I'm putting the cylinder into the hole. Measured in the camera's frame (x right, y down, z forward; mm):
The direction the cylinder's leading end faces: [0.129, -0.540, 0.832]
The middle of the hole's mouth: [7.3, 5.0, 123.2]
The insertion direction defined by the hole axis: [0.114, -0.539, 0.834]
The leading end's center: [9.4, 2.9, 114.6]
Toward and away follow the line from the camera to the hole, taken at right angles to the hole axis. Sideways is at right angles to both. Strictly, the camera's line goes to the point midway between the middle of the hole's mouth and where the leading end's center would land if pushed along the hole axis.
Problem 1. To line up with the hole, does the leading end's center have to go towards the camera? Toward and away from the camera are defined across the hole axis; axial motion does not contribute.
No
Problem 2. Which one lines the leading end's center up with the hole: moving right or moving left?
Left
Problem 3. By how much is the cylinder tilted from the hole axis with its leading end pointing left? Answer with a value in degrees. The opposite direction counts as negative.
-1
